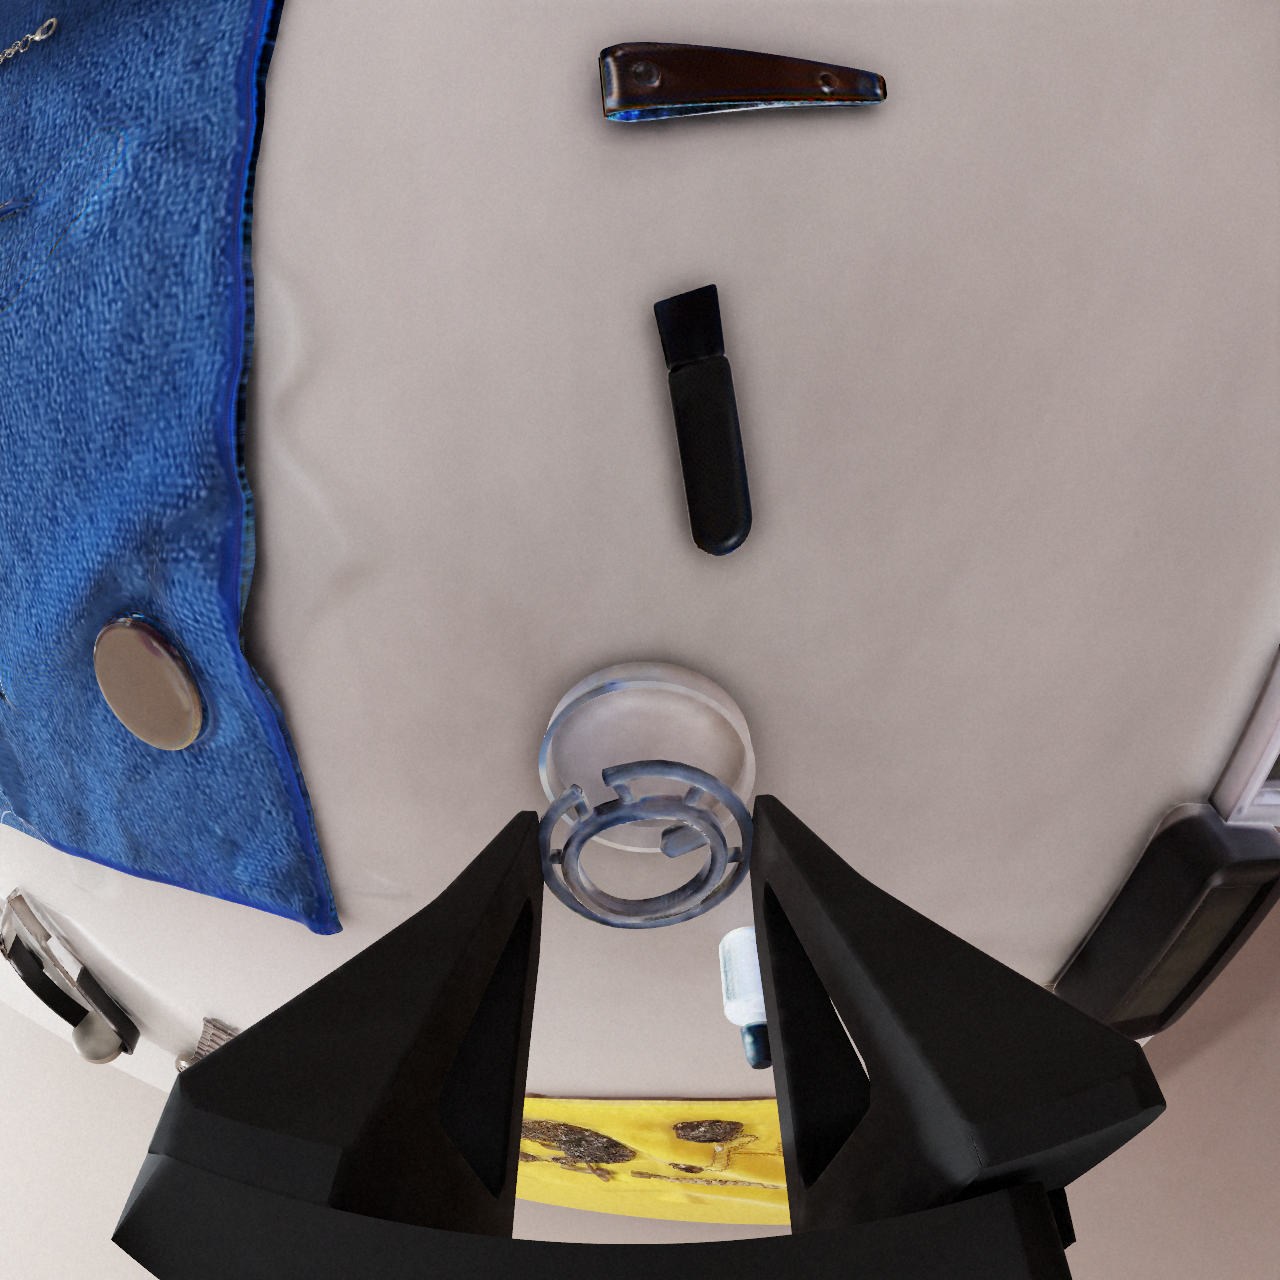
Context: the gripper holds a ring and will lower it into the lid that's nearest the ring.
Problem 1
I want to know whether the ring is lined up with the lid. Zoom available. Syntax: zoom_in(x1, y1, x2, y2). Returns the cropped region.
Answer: zoom_in(420, 510, 890, 980)
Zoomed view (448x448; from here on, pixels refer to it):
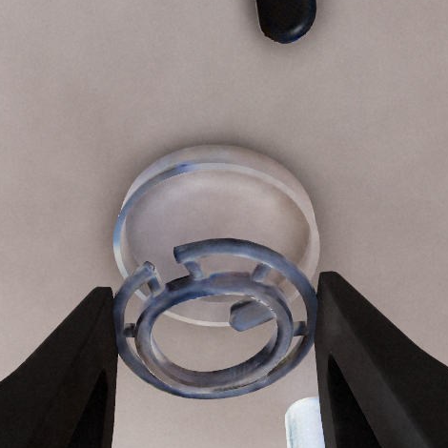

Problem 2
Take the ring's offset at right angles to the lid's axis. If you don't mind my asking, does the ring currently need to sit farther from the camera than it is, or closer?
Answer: farther

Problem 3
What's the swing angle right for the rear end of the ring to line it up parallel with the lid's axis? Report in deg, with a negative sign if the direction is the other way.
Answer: -3

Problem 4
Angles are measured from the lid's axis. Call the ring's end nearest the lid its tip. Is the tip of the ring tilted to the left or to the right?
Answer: The tip is tilted to the left.

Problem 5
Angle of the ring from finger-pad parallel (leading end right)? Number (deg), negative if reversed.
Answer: 0
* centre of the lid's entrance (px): (216, 252)
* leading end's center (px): (211, 322)
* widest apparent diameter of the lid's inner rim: 193 px
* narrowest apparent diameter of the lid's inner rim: 152 px
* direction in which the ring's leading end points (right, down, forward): [-0.01, -0.42, 0.91]
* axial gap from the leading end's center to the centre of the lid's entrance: 0.0301 m
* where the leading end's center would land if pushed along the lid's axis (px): (217, 228)
